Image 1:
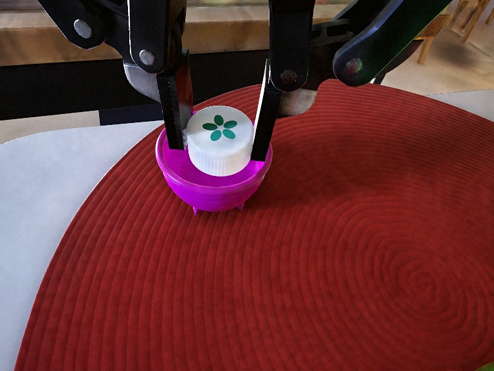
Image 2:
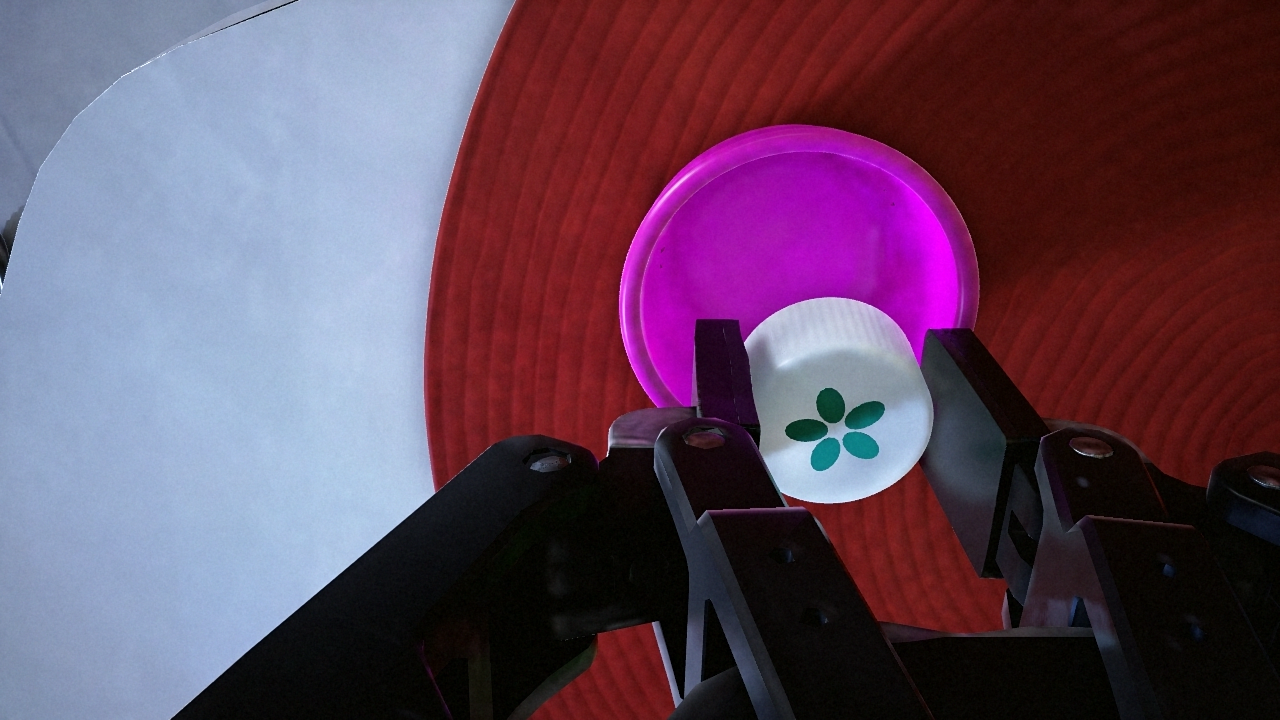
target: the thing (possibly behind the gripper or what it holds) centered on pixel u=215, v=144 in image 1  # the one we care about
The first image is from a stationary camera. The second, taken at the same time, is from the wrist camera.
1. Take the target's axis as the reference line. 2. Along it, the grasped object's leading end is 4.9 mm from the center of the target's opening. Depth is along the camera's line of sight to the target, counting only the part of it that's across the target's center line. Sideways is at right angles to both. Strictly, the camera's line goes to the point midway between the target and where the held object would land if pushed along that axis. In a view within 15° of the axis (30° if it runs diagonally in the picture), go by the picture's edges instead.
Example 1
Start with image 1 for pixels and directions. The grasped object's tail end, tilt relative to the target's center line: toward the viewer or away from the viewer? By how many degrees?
toward, 6°

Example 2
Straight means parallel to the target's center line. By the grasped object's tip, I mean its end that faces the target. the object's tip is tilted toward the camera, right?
no

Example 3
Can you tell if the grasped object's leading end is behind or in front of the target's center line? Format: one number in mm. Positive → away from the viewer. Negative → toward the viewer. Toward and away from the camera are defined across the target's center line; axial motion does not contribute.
-9.5

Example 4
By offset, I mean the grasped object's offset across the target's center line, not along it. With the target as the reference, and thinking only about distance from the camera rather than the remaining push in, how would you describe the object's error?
Closer to the camera than the target
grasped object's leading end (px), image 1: (220, 151)
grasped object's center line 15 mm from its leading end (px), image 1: (220, 129)
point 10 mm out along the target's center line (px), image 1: (215, 129)
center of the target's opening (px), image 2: (799, 311)
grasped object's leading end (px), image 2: (822, 374)
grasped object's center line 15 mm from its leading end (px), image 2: (836, 426)
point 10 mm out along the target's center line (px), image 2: (807, 336)
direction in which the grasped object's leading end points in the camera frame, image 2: [0.00, -0.51, 0.86]
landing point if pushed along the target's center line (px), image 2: (817, 362)
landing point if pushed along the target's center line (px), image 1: (220, 158)
